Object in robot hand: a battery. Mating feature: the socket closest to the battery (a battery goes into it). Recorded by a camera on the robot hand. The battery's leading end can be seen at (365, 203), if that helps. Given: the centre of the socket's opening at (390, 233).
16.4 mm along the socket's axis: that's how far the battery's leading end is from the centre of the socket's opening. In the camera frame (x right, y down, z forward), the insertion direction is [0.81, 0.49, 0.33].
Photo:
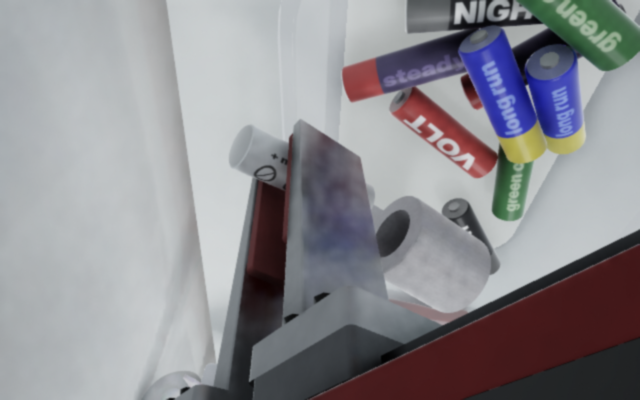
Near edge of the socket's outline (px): (402, 241)
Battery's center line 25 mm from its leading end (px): (308, 177)
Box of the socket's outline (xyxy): [373, 209, 410, 257]
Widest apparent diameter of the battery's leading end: 36 px
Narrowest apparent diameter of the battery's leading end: 22 px
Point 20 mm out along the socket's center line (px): (348, 207)
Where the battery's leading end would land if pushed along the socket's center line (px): (399, 225)
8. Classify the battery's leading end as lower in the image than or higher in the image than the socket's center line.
Higher
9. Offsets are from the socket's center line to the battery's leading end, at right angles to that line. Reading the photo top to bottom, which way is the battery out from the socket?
Toward the top
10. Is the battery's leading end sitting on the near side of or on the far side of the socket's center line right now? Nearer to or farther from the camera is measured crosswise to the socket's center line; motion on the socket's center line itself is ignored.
Near side
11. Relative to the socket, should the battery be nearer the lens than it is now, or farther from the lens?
Farther
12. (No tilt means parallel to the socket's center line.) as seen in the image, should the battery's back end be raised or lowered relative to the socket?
it should be raised.
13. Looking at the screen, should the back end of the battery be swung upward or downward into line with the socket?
upward
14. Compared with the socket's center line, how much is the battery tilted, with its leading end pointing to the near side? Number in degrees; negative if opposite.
-13
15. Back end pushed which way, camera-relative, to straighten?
Away from the camera.
